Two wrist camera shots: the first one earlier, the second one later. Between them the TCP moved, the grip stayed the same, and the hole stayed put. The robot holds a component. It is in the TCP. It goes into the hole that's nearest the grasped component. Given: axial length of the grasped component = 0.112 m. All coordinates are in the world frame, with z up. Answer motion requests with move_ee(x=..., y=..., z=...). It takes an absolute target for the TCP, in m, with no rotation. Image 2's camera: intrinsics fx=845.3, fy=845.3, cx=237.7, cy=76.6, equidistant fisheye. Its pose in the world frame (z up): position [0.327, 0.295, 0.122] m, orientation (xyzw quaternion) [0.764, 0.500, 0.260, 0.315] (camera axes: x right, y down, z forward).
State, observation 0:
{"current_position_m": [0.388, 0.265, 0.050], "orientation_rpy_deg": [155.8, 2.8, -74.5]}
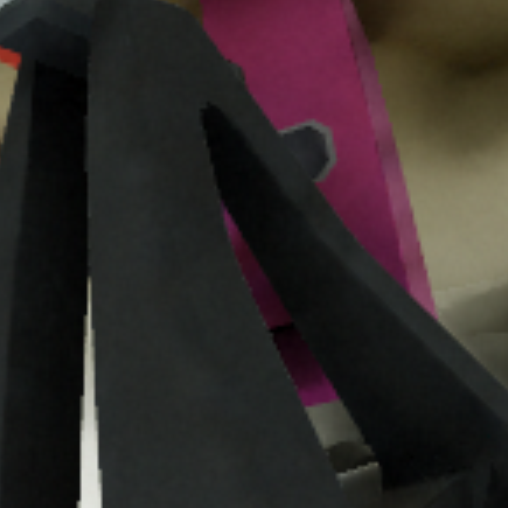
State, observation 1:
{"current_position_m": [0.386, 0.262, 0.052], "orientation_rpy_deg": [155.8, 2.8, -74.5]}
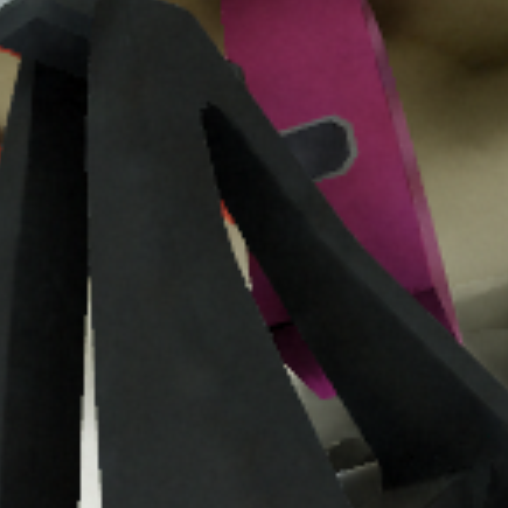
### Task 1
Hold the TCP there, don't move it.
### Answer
move_ee(x=0.386, y=0.262, z=0.052)

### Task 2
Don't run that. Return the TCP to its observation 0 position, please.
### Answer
move_ee(x=0.388, y=0.265, z=0.050)
